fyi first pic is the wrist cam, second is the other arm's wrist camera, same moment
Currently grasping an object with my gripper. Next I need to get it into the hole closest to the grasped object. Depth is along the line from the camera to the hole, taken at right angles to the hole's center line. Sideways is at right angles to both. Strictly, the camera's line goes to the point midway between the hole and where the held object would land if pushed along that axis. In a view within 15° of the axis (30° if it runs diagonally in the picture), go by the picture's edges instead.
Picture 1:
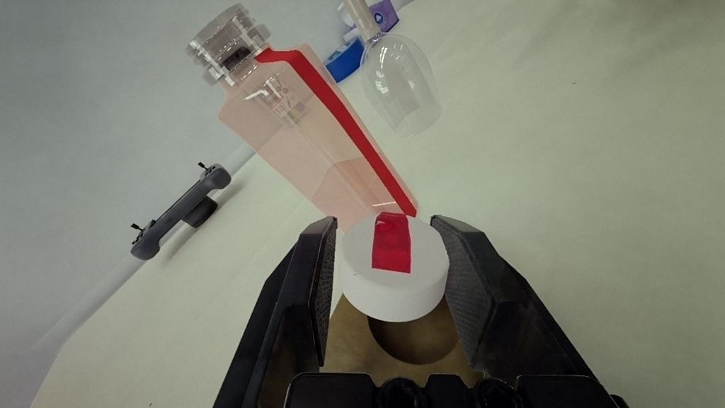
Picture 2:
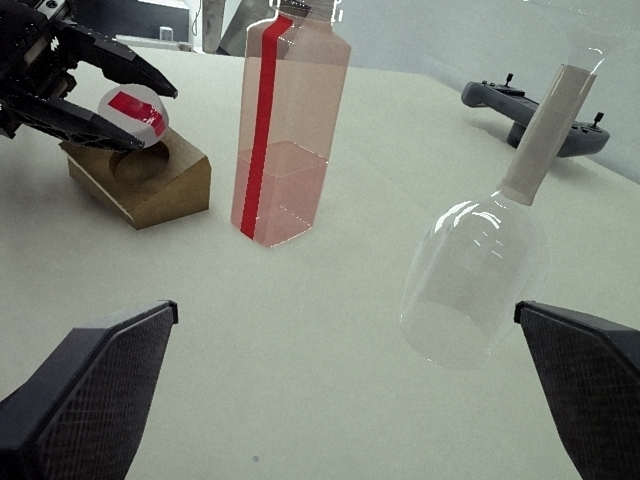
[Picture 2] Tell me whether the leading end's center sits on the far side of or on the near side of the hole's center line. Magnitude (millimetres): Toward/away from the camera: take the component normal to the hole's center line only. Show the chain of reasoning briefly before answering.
Picture 2: leading end at (136, 122), hole at (139, 159)
Picture 1: leading end at (391, 272), hole at (413, 310)
Let g be the gap along the axis, d the offset away from picture 2's camera, and s the offset to the right in picture 2
s ≈ 10.0 mm
In picture 2 it looks 21.0 mm out along the axis: 0.73 g + 0.68 d - 0.01 s = 21.0
In picture 1 it looks 11.8 mm out along the axis: 0.37 g - 0.86 d + 0.36 s = 11.8
Solving: g = 27.0 mm, d = 2.1 mm
Answer: 2.1 mm to the far side

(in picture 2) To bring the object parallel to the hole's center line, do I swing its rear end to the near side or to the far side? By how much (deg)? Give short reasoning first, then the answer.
If it were straight, the object would be seen about 51° from end-on
It's seen about 39° from end-on
Its rear end leans 51 - 39 = 12° to the near side, so its leading end points to the far side
Answer: 12° to the far side

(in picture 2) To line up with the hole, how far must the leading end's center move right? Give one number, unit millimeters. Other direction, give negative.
-10.0
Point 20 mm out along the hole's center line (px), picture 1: (416, 290)
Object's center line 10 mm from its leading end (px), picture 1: (393, 253)
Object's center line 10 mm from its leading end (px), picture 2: (132, 112)
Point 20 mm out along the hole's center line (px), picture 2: (127, 138)
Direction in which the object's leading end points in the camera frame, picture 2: [-0.11, 0.36, 0.92]
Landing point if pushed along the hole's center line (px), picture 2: (151, 151)
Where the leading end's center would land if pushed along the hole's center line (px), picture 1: (392, 301)
